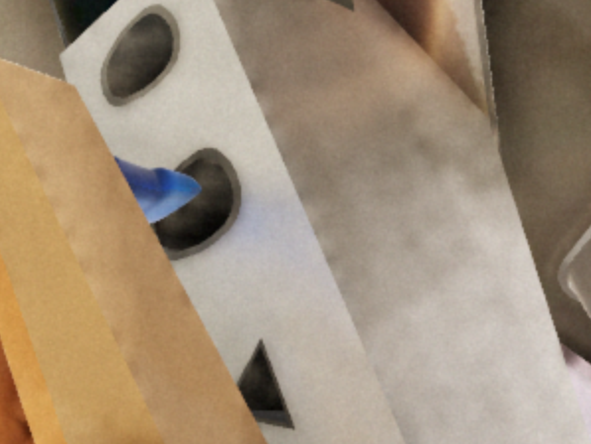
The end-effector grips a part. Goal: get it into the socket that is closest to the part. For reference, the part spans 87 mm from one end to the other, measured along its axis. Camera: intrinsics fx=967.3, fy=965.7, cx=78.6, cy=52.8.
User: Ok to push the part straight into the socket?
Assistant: Not yet. Swing the part's tail end 12° away from the viewer, pivoting on its leading end. Then guide it straight in.
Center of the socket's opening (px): [191, 205]
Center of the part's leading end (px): [178, 202]
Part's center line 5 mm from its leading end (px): [156, 197]
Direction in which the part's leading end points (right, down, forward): [0.60, 0.22, 0.77]
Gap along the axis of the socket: 1.9 mm
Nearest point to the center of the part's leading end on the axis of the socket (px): [180, 203]
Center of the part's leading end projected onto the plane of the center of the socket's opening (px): [188, 204]
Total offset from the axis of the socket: 0.5 mm
